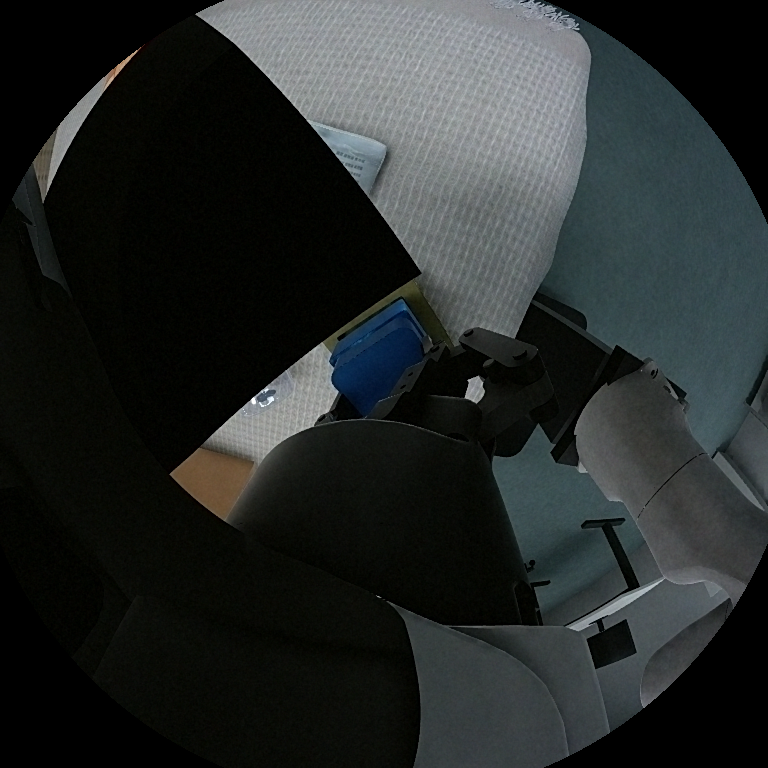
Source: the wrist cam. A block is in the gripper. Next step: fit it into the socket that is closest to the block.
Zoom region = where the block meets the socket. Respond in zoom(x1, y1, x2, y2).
zoom(280, 260, 480, 460)
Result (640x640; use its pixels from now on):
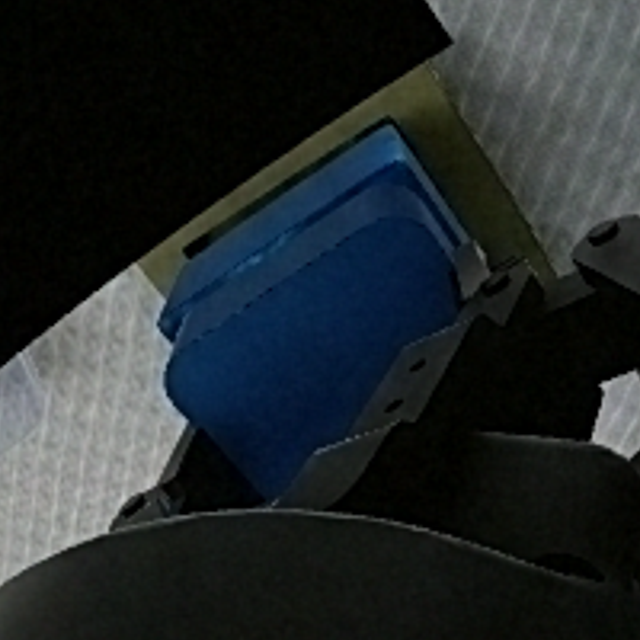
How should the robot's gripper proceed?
Move the block 0.9 mm left. Then push it straight in.
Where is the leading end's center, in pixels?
(355, 296)
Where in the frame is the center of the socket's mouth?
(352, 281)
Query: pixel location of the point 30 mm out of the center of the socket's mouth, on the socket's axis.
(351, 330)
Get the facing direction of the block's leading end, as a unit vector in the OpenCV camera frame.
[0.00, -0.47, 0.88]
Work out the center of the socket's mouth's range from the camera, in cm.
24.3 cm
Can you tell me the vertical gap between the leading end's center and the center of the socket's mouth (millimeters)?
11.0 mm
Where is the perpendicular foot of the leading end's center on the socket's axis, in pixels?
(351, 298)
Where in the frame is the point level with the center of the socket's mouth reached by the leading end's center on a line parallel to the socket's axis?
(355, 280)
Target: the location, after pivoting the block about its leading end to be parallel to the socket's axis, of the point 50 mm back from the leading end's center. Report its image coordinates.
(354, 393)
